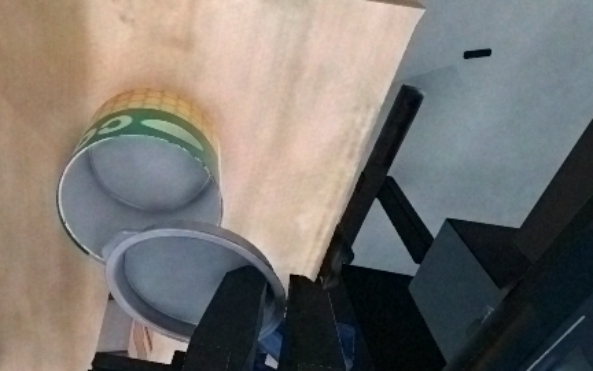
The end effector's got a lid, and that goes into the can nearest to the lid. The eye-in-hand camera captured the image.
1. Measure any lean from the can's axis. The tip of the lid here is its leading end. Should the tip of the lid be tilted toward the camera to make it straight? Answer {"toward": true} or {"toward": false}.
{"toward": false}
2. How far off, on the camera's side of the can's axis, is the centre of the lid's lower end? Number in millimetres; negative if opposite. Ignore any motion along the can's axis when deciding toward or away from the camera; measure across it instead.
-7.4
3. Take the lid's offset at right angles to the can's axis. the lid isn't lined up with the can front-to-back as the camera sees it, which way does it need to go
forward, toward the camera
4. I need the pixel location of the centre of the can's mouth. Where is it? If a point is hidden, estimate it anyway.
x=141, y=209
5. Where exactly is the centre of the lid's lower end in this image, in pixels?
x=199, y=277
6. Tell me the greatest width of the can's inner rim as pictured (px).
160
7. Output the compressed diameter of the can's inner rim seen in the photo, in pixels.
132
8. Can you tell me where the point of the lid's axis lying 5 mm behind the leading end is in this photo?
x=196, y=287
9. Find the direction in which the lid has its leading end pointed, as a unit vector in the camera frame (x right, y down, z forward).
[0.19, -0.70, 0.69]
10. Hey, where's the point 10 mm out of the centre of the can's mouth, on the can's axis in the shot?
x=138, y=223
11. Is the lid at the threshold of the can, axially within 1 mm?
no
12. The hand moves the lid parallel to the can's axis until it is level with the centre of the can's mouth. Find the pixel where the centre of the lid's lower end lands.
x=200, y=230
